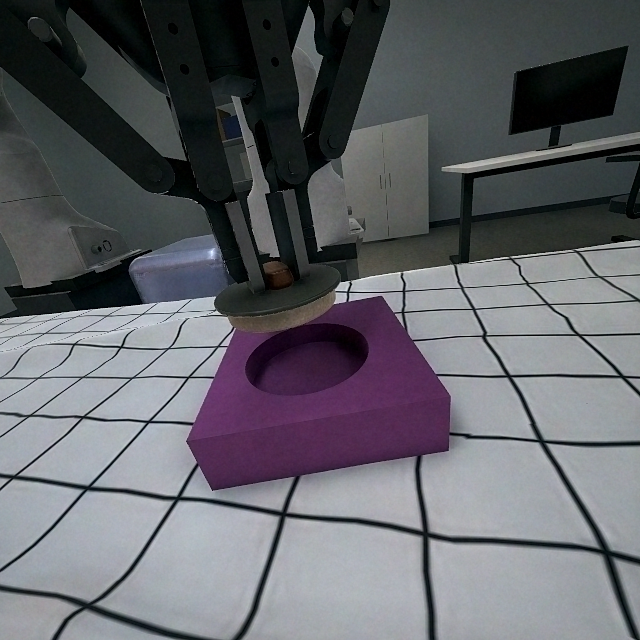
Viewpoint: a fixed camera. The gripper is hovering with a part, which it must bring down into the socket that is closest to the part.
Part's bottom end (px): (283, 306)
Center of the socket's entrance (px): (306, 352)
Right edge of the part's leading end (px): (334, 294)
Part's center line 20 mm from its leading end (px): (273, 267)
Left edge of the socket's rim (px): (245, 368)
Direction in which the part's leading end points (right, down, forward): [0.18, 0.88, 0.43]
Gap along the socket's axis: 22.4 mm
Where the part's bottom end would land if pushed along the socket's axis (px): (292, 345)
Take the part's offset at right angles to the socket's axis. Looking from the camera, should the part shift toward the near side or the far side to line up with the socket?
Near side
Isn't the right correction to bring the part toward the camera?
Yes
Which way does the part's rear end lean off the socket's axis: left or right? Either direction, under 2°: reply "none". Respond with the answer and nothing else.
none
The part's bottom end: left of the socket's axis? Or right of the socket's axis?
Left
